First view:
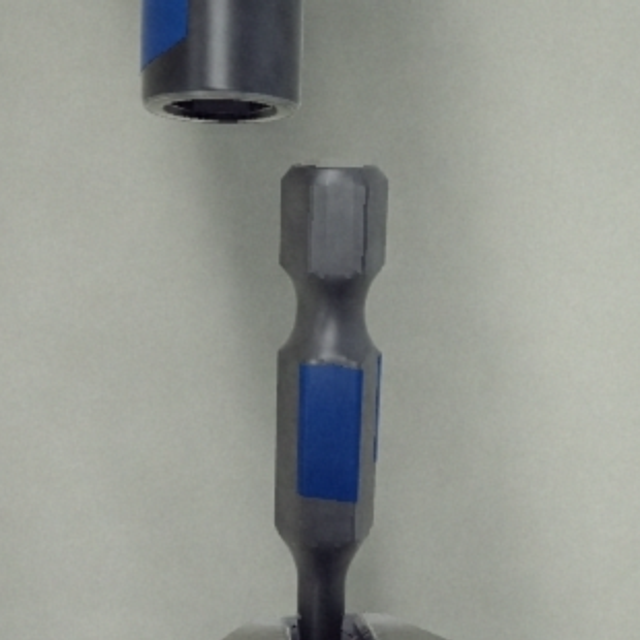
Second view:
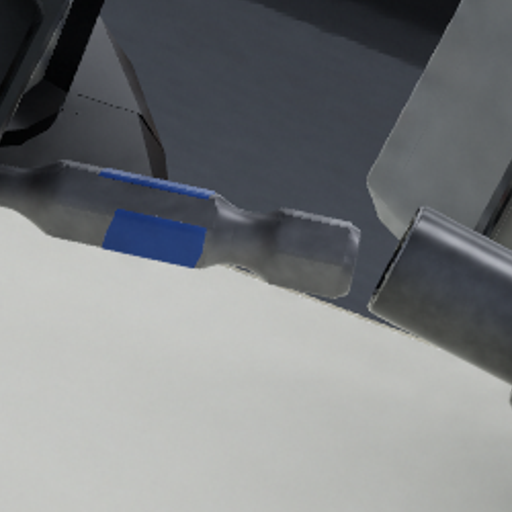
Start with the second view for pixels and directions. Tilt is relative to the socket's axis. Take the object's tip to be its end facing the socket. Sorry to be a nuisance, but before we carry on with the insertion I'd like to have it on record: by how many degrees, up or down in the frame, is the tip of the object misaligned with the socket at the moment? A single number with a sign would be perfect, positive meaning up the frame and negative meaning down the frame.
+15°

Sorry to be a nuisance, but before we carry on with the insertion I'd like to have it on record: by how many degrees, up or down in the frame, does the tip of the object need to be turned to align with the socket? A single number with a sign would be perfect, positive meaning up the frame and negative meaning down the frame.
-15°

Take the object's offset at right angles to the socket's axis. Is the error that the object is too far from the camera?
No

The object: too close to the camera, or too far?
Too close

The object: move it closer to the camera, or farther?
Farther

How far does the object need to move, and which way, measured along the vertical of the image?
2.0 mm toward the top

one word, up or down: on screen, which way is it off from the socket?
down

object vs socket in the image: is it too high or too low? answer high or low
low
